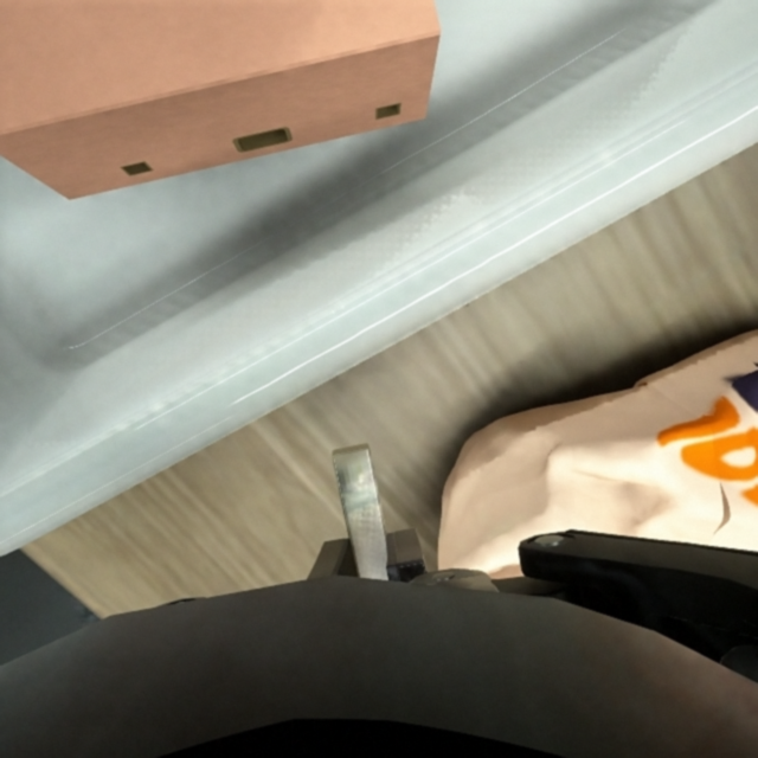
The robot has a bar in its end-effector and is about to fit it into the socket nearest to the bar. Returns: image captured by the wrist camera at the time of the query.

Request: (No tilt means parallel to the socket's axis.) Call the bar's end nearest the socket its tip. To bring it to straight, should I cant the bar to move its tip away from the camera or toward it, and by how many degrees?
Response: Tip away from the camera, 10°

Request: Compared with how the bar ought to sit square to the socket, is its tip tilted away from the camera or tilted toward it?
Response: Toward it

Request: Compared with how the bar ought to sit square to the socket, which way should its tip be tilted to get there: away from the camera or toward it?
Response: Away from the camera

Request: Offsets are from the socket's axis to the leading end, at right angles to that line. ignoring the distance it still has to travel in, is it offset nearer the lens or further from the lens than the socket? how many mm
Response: further from the lens, 1.8 mm

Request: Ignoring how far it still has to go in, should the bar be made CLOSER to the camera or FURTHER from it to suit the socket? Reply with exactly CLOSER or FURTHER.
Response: CLOSER

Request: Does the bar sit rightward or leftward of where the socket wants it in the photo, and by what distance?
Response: Rightward, 3.6 mm
